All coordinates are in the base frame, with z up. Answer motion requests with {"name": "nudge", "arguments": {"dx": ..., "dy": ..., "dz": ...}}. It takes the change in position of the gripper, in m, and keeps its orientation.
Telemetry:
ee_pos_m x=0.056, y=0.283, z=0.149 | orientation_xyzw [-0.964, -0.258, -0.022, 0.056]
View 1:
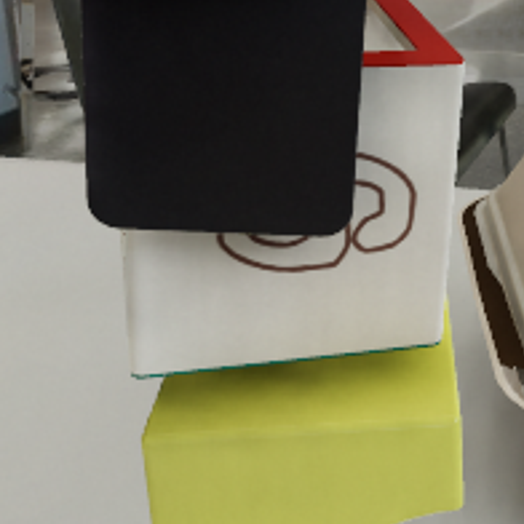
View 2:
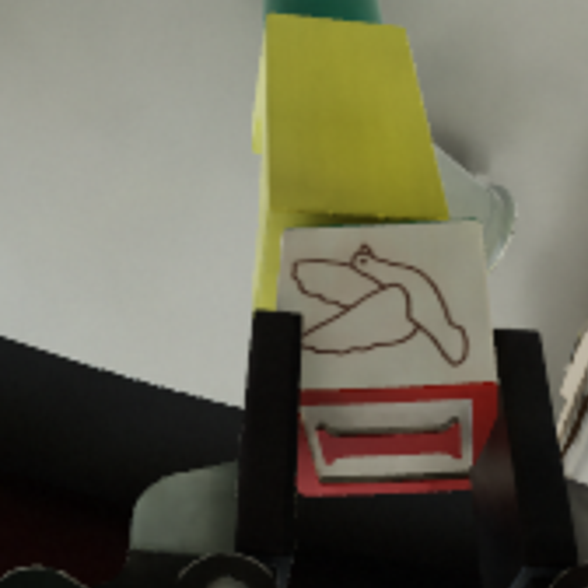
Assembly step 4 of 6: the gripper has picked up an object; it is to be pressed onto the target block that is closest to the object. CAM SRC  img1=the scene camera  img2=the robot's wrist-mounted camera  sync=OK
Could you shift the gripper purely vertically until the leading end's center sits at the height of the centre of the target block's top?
{"name": "nudge", "arguments": {"dx": 0.000, "dy": 0.000, "dz": -0.005}}
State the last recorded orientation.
[-0.964, -0.258, -0.022, 0.056]
